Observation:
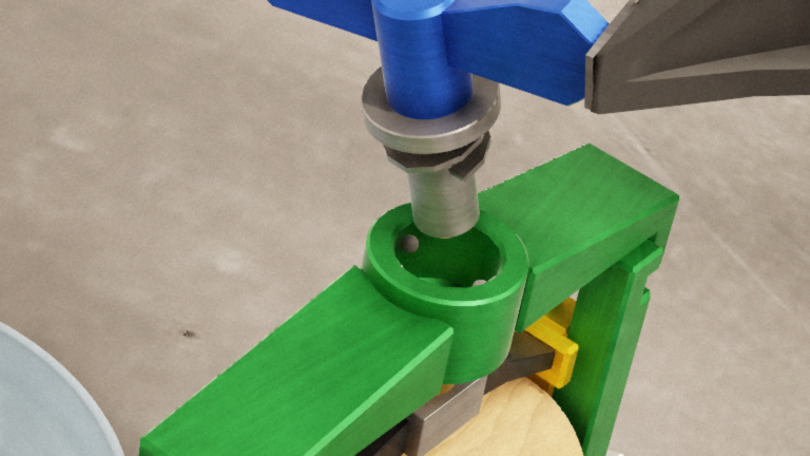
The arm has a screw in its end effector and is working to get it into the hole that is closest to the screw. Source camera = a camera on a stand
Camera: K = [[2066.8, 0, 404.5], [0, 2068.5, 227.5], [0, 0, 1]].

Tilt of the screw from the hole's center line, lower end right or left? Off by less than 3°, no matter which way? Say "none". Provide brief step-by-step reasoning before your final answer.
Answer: Lower end at x=447, y=221
30 mm back along its center line: x=429, y=93
If it were straight, that would be at x=474, y=84
The difference has a component of 41.7 px left
At about 5.82 px/mm, that's 41.7 / 5.82 = 7.2 mm
Its top leans asin(7.2 / 30) = 14° that way, so its lower end points right
Answer: Right
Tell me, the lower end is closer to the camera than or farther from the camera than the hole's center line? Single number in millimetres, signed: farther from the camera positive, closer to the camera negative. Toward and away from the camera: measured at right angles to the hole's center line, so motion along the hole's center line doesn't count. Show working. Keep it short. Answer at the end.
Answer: Lower end at x=447, y=221, hole at x=448, y=249
Gap along the axis ≈ 4.1 mm
Pushed straight in, it lands at x=443, y=238
Its miss has a component of 9.8 px farther from the camera
Scale that way ≈ 3.36 px/mm
Offset = 9.8 / 3.36 = 2.9 mm
Answer: 2.9
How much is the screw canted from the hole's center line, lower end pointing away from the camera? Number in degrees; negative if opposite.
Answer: 7
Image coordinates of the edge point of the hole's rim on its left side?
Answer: x=393, y=238
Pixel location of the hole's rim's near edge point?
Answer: x=441, y=284
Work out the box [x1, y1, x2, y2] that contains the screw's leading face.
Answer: [414, 198, 480, 244]
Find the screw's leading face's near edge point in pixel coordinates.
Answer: x=443, y=244
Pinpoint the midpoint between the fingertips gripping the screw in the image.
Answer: x=386, y=30
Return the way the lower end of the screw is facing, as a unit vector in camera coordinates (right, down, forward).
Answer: [0.11, 0.73, 0.68]
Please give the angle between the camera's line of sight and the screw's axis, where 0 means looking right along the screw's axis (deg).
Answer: 47
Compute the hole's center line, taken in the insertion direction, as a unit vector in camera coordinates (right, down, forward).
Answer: [-0.14, 0.78, 0.61]
